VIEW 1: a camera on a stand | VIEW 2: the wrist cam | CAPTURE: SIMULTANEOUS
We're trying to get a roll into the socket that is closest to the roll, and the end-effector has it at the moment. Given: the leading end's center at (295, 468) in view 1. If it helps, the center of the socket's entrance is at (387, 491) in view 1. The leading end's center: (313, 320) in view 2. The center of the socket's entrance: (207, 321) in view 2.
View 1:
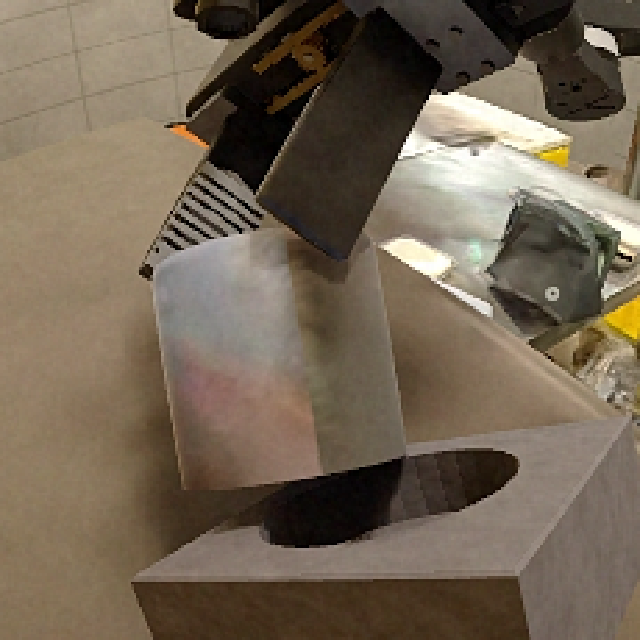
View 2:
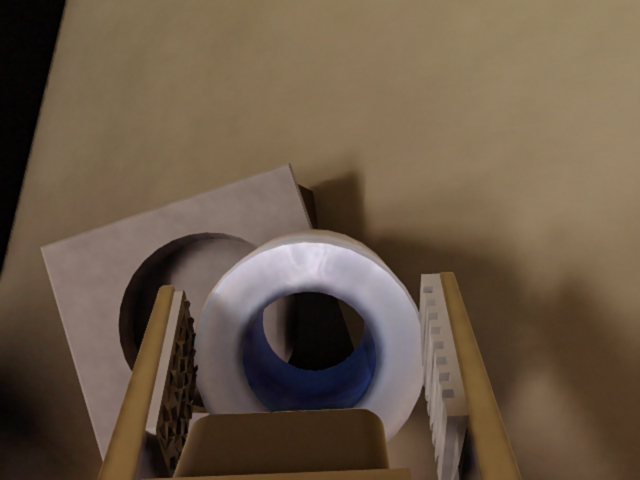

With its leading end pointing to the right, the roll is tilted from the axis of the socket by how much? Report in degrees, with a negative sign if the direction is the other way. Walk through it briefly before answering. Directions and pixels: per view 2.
Leading end at (313, 320)
50 mm back along its center line: (309, 355)
If it were straight, that would be at (306, 317)
The difference has a component of 2.9 px to the right
At about 4.22 px/mm, that's 2.9 / 4.22 = 0.7 mm
Its rear end leans asin(0.7 / 50) = 1° that way, so its leading end points to the left
Answer: -1
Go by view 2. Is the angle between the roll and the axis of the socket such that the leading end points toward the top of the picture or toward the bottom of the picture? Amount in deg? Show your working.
Leading end at (313, 320)
50 mm back along its center line: (309, 355)
If it were straight, that would be at (306, 317)
The difference has a component of 37.3 px toward the bottom of the picture
At about 4.26 px/mm, that's 37.3 / 4.26 = 8.8 mm
Its rear end leans asin(8.8 / 50) = 10° that way, so its leading end points toward the top of the picture
Answer: Up, 10°
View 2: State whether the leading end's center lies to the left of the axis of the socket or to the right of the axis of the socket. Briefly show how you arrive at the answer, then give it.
Leading end at (313, 320), socket at (207, 321)
Gap along the axis ≈ 5.2 mm
Pushed straight in, it lands at (314, 320)
Its miss has a component of 106.2 px to the right
Scale that way ≈ 3.17 px/mm
Offset = 106.2 / 3.17 = 33.5 mm
Answer: Right
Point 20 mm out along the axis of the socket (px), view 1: (361, 401)
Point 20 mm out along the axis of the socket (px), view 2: (195, 320)
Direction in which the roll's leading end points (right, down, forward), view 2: [0.01, -0.05, 1.00]
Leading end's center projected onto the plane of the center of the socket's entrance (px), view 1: (301, 487)
